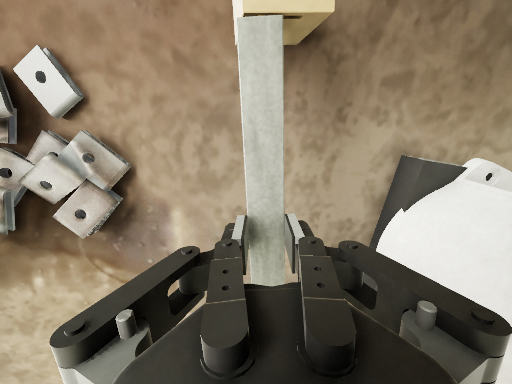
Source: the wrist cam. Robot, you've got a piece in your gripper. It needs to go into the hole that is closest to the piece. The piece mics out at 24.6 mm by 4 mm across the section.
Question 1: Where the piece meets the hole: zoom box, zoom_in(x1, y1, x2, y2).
zoom_in(150, 0, 350, 200)
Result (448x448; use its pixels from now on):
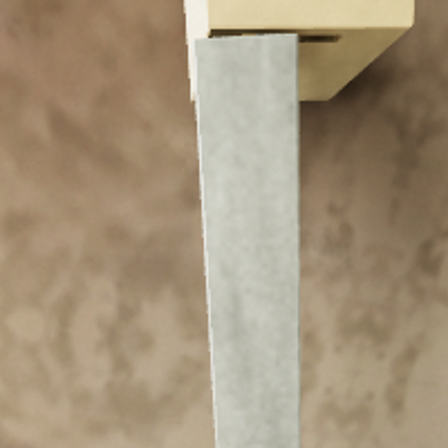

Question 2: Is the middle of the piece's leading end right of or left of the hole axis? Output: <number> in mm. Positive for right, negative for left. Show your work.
Leading end at (245,38), hole at (290,38)
Gap along the axis ≈ 1.5 mm
Pushed straight in, it lands at (244,30)
Its miss has a component of 45.3 px left
Scale that way ≈ 4.21 px/mm
Offset = 45.3 / 4.21 = 10.8 mm
Final answer: -10.8

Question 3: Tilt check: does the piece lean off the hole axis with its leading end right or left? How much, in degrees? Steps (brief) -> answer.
Leading end at (245,38)
50 mm back along its center line: (252,262)
If it were straight, that would be at (253,262)
The difference has a component of 1.2 px left
At about 3.8 px/mm, that's 1.2 / 3.8 = 0.3 mm
Its rear end leans asin(0.3 / 50) = 0° that way
Final answer: 0°

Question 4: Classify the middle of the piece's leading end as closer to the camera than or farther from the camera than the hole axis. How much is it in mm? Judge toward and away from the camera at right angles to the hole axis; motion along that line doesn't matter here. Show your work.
Leading end at (245,38), hole at (290,38)
Gap along the axis ≈ 1.5 mm
Pushed straight in, it lands at (244,30)
Its miss has a component of 11.8 px closer to the camera
Scale that way ≈ 1.58 px/mm
Offset = 11.8 / 1.58 = 7.5 mm
Final answer: 7.5 mm closer

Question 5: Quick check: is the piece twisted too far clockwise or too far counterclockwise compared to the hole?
counterclockwise

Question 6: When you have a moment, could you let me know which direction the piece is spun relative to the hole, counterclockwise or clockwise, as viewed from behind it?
Counterclockwise

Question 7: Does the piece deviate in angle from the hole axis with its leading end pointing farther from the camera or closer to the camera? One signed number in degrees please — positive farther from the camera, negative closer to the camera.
2
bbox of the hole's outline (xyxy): [237, 34, 343, 42]
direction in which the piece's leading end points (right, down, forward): [-0.04, -0.95, -0.30]
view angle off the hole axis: 73°
